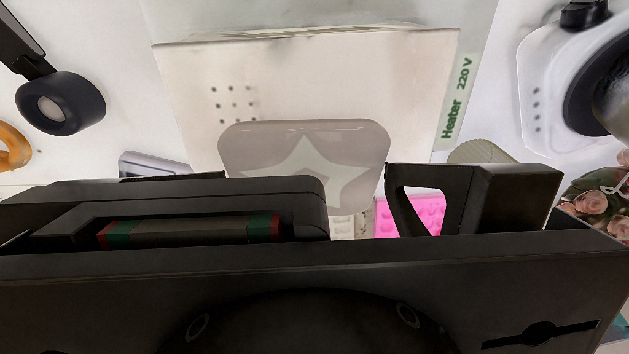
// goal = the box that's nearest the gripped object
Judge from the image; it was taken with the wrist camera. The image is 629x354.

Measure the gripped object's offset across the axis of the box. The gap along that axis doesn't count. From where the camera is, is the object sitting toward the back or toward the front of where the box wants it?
back

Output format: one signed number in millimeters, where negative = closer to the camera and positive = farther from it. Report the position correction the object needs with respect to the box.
-21

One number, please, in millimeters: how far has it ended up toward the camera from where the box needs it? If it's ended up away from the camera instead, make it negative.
-21 mm

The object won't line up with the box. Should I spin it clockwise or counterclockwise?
Spin it 2° counterclockwise.

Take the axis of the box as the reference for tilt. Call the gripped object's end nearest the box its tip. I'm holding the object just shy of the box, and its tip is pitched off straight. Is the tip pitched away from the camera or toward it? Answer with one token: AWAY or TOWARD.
TOWARD

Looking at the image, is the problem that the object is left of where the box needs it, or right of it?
It's left of it.
